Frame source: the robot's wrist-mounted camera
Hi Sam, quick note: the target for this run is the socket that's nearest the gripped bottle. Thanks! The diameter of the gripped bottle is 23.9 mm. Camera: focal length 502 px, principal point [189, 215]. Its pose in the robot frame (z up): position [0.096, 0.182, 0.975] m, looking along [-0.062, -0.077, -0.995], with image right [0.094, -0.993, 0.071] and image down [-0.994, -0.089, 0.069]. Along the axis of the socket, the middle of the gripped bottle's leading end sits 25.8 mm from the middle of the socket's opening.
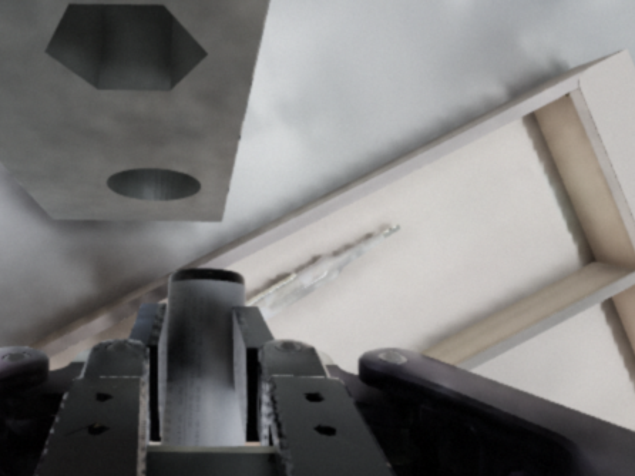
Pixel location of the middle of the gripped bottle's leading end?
[207, 273]

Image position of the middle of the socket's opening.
[154, 185]

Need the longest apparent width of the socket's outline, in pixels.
95

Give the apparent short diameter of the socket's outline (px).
32

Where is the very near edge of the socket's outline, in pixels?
[151, 168]

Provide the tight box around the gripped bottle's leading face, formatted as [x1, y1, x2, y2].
[170, 266, 244, 279]

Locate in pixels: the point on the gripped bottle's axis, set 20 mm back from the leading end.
[205, 340]

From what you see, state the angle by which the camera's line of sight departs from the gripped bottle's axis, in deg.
80

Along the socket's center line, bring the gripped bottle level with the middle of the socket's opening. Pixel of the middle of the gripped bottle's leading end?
[207, 195]

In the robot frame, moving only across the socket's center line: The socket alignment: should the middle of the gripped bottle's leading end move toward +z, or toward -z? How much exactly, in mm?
6.0 mm +z

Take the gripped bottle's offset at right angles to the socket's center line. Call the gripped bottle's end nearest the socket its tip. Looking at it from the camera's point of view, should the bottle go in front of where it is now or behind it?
front

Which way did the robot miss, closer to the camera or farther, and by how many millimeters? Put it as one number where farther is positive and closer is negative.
+7.5 mm

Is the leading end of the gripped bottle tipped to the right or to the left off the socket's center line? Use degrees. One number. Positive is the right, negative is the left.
1

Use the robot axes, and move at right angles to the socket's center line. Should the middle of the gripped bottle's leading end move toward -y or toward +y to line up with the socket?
+y

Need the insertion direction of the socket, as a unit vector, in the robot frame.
[0.94, 0.04, -0.35]

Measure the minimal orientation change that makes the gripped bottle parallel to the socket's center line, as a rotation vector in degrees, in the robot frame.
[0, 0, 1]

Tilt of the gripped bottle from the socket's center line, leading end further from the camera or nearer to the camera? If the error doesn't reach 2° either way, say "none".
none
